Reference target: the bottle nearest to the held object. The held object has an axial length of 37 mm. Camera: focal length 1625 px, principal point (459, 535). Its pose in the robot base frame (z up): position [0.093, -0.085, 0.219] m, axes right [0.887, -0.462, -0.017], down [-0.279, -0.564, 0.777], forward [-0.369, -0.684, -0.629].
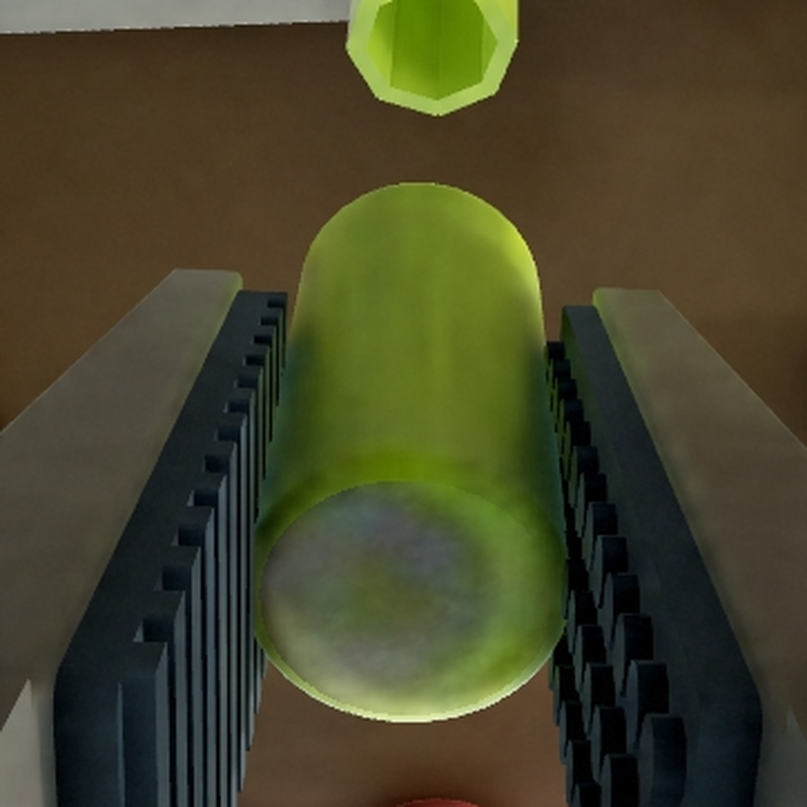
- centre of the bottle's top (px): (431, 44)
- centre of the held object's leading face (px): (420, 290)
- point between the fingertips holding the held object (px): (411, 451)
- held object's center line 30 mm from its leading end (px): (409, 531)
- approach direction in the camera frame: [0.02, -0.78, 0.63]
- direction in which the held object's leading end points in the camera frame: [0.00, -0.57, 0.82]
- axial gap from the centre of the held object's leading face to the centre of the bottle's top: 20.5 mm
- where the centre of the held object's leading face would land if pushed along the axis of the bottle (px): (428, 111)
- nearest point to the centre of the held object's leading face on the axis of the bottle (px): (423, 223)
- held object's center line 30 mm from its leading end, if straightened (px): (403, 639)

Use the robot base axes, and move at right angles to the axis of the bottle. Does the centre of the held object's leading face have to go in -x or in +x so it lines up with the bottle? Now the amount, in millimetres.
+x, 3.1 mm

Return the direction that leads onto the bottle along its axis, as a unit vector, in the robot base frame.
[0.00, 0.00, -1.00]

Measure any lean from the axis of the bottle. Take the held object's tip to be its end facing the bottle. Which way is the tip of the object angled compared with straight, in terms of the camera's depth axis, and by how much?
Away from the camera, 16°

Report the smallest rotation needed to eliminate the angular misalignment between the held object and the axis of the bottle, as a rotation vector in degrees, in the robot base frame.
[14, -9, 0]

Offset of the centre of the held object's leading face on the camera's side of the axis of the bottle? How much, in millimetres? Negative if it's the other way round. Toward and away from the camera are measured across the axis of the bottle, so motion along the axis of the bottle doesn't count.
-6.1

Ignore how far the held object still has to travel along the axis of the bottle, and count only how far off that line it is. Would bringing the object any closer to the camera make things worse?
No

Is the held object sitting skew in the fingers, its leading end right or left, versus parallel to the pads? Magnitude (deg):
0°
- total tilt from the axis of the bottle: 16°
